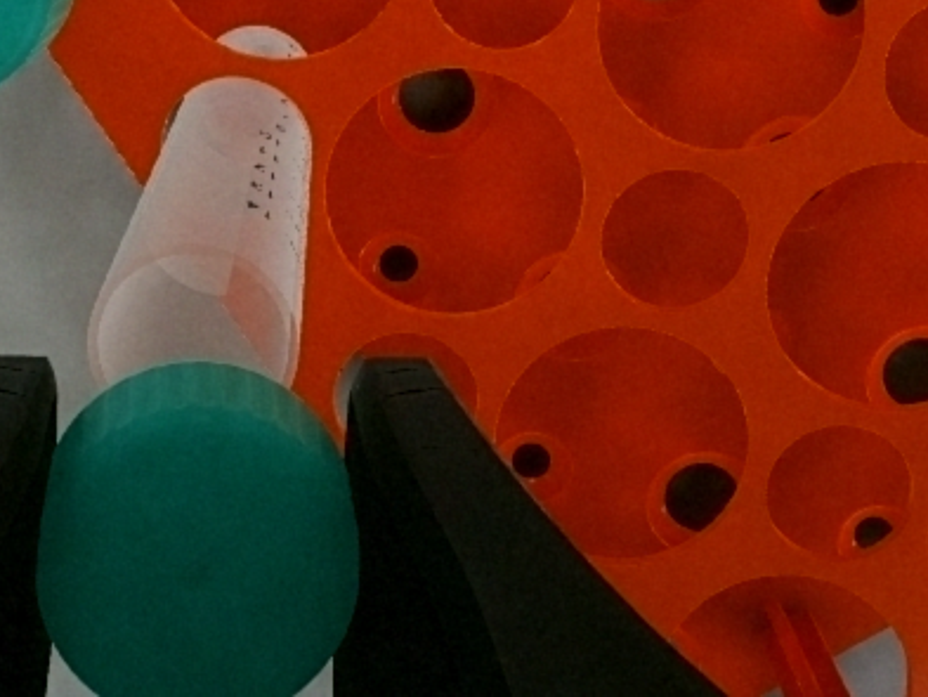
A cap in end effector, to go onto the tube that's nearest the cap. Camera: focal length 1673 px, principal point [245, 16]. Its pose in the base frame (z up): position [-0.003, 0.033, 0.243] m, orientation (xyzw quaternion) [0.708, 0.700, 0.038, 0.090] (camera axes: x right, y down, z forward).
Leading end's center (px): [196, 514]
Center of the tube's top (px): [192, 346]
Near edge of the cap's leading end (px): [231, 362]
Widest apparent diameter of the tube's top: 213 px
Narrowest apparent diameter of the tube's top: 200 px
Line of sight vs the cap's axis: 19°
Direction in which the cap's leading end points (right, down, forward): [-0.04, -0.04, 1.00]
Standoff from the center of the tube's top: 20 mm
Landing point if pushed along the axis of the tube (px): [222, 394]

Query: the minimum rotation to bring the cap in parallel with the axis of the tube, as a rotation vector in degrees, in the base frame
[7, 8, 0]

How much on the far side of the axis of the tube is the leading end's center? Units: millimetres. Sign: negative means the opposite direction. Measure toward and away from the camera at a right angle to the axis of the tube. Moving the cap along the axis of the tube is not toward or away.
+3

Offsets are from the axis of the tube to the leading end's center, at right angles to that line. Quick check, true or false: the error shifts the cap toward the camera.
False

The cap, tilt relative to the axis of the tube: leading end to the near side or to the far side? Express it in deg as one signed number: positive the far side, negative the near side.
+9

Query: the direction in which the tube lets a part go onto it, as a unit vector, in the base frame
[0.00, 0.00, -1.00]

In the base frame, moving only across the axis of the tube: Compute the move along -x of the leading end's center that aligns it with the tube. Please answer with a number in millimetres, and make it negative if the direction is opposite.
+4

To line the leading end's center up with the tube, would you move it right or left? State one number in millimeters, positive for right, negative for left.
-3

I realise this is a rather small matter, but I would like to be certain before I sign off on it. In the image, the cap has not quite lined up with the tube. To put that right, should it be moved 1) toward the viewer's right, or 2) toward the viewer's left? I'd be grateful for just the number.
2

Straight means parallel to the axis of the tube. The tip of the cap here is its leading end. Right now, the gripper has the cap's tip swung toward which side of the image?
Left

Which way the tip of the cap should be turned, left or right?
It should be turned to the right.

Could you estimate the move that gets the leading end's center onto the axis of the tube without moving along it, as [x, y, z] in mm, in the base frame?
[-4.0, -2.3, 0.0]
